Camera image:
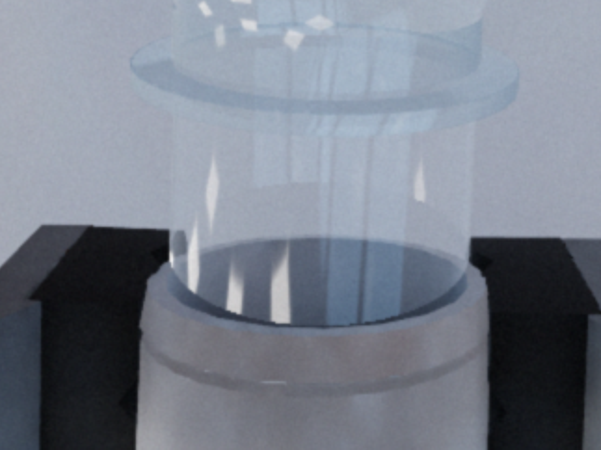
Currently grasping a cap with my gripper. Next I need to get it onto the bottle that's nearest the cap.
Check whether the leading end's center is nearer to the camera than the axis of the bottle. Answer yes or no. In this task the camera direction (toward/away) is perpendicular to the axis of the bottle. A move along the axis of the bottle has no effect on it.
no
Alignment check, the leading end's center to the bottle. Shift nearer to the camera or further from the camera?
nearer
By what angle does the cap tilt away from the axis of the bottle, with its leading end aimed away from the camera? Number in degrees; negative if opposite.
12.7
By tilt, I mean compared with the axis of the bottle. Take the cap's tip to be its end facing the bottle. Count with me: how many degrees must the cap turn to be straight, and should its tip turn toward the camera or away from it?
12.7 degrees, toward the camera.
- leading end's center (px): [319, 274]
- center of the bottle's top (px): [327, 78]
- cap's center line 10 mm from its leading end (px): [315, 392]
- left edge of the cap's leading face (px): [148, 274]
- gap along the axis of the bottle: 19.1 mm
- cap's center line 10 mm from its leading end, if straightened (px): [315, 379]
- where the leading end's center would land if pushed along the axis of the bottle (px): [326, 71]
